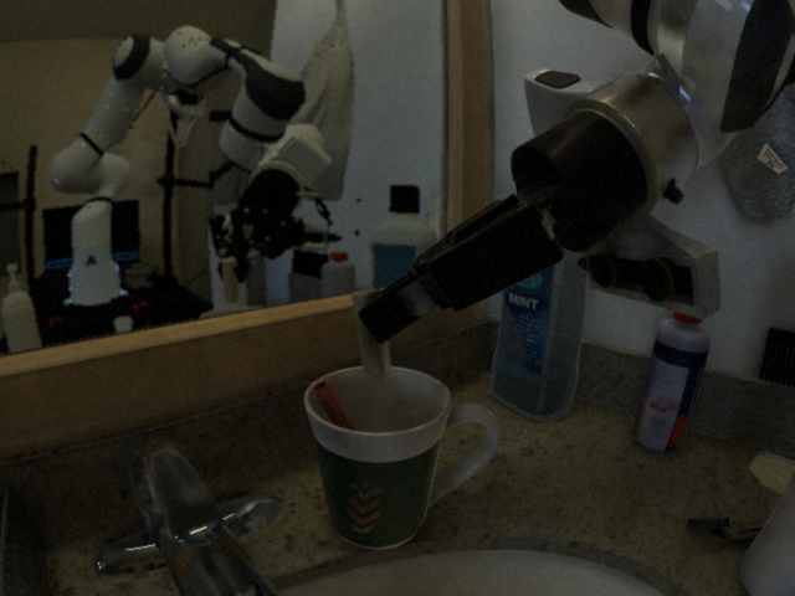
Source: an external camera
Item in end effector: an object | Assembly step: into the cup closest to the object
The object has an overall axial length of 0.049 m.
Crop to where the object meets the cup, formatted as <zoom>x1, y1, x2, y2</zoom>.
<zoom>250, 230, 510, 490</zoom>
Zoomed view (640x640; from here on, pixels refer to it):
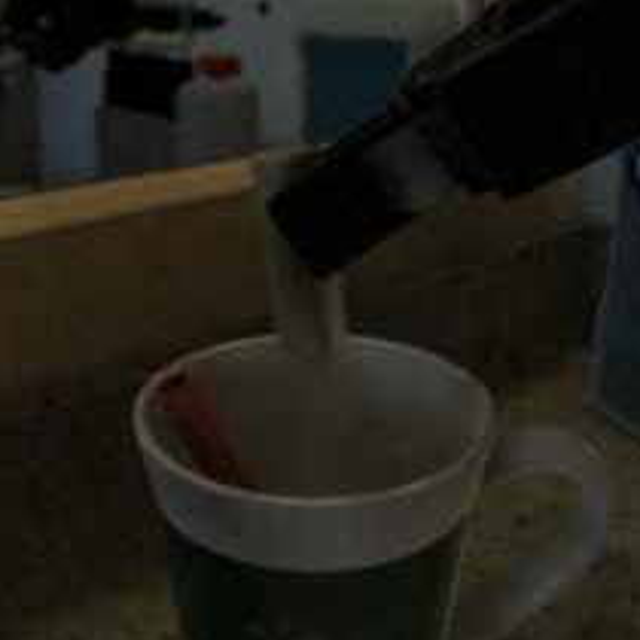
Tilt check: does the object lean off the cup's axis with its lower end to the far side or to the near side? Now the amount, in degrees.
4 degrees to the near side
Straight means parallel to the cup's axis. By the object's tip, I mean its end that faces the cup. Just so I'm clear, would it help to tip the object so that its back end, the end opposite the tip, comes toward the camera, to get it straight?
Yes
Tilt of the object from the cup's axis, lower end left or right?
Right
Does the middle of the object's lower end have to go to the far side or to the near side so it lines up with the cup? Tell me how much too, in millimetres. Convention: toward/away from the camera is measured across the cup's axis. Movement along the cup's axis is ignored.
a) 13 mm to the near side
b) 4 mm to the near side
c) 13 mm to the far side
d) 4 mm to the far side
d
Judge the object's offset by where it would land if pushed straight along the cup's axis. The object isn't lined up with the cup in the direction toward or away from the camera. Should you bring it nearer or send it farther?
Farther
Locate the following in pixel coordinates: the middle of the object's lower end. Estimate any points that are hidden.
x=314, y=347
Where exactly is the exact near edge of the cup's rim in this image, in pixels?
x=315, y=499
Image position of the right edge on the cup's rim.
x=485, y=402
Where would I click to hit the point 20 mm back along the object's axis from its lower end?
x=302, y=269
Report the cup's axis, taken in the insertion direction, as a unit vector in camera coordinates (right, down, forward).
[-0.02, 0.98, 0.22]
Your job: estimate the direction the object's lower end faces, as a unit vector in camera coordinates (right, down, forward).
[0.13, 0.98, 0.15]
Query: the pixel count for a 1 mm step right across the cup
3.9
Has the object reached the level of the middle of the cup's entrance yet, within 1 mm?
No
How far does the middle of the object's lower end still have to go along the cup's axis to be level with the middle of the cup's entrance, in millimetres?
17 mm
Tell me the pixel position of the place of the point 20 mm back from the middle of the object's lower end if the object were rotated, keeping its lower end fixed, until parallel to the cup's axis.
x=315, y=270
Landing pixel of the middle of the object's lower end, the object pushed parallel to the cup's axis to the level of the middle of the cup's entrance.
x=314, y=411
